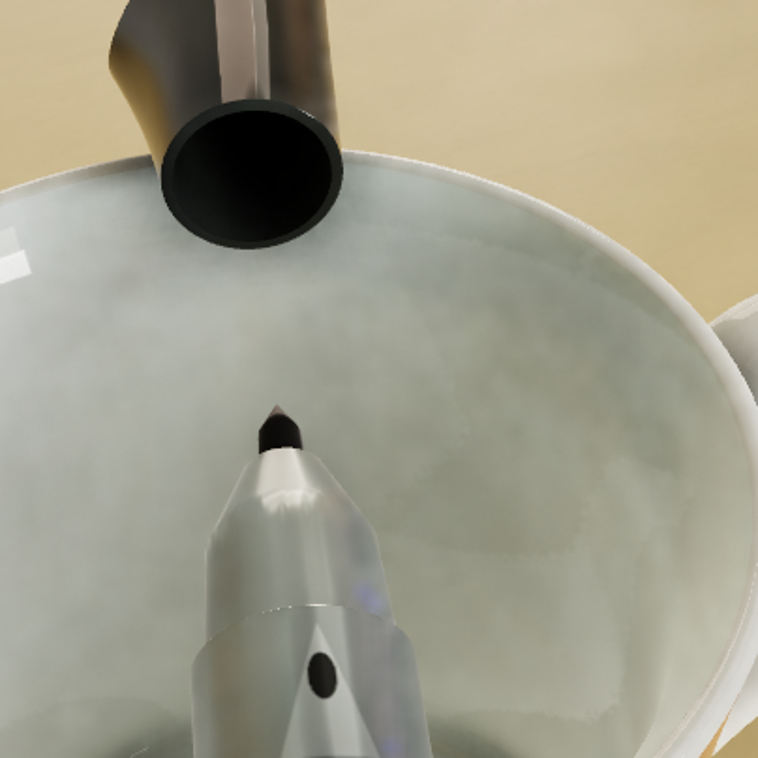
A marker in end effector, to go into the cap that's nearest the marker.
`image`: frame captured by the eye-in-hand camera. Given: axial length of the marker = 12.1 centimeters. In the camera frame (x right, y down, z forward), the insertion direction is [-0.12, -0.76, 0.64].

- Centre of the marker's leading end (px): (276, 404)
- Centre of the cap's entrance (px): (252, 177)
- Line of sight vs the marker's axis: 47 degrees
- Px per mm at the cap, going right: 11.4
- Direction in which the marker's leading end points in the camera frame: [-0.12, -0.80, 0.59]
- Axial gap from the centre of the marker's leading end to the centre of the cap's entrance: 32.6 mm
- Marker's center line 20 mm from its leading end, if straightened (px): (298, 610)
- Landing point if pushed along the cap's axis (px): (248, 145)

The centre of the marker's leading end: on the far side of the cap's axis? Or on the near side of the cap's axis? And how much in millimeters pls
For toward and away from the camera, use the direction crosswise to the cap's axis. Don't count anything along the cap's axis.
3.4 mm to the near side

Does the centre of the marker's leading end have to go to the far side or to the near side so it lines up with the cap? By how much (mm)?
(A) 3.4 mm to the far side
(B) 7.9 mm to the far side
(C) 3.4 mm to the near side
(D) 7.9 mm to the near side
A

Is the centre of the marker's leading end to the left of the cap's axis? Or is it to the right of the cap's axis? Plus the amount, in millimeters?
0.0 mm

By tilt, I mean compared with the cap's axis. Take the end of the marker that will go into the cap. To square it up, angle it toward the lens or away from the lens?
Away from the lens

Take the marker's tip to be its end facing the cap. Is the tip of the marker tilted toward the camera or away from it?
toward
